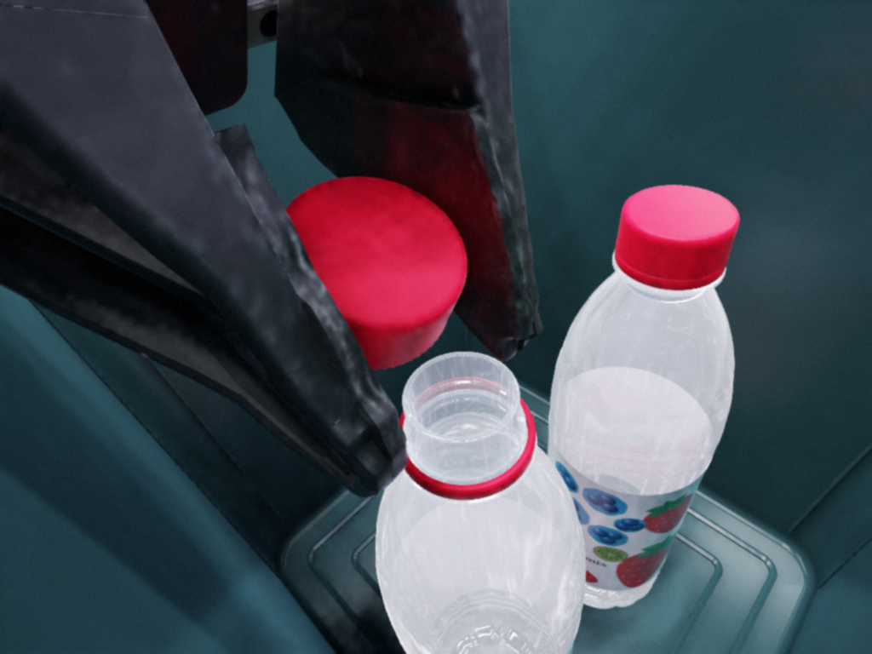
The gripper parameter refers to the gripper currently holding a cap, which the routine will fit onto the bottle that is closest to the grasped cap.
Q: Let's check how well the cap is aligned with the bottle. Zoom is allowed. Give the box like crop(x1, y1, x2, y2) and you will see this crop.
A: crop(160, 130, 600, 570)
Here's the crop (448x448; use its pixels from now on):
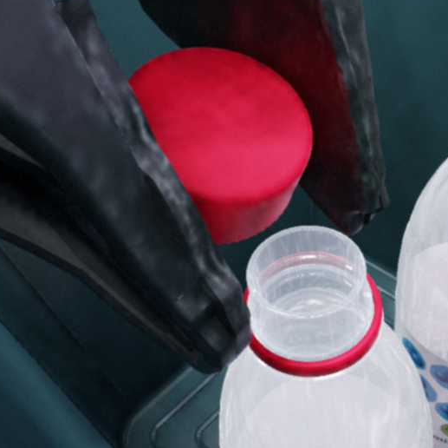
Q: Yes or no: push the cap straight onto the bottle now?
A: No. Tilt the cap's top 17.6 degrees left and 19.7 degrees away from the camera, pivoting on its lower end. Shift the cap 14.6 mm right and 5.2 mm toward the camera. Then guide it straight on.
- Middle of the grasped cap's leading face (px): (208, 163)
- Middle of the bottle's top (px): (305, 267)
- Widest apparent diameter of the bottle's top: 121 px
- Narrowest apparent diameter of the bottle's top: 93 px
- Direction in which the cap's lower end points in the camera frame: [-0.25, 0.50, 0.83]
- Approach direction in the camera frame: [0.10, 0.73, 0.67]
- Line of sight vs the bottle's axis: 40.0 degrees
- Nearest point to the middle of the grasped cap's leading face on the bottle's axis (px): (294, 166)
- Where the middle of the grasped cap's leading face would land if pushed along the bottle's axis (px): (233, 262)
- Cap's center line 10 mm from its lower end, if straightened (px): (196, 116)
